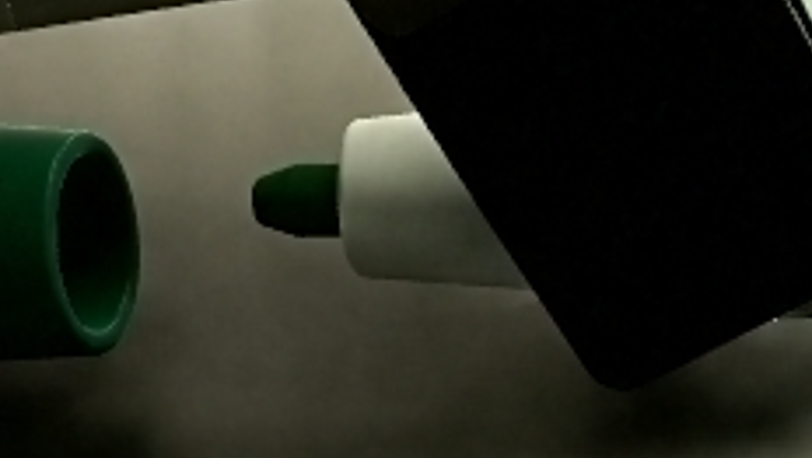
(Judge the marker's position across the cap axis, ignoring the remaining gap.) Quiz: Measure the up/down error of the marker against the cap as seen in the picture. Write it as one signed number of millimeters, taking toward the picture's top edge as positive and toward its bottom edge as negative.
+2.8 mm
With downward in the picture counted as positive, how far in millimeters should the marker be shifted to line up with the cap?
+2.8 mm
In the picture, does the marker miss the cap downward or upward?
It misses upward in the picture.
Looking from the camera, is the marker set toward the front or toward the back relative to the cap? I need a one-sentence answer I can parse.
It is set toward the back.
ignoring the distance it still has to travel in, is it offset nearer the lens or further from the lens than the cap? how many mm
further from the lens, 1.9 mm
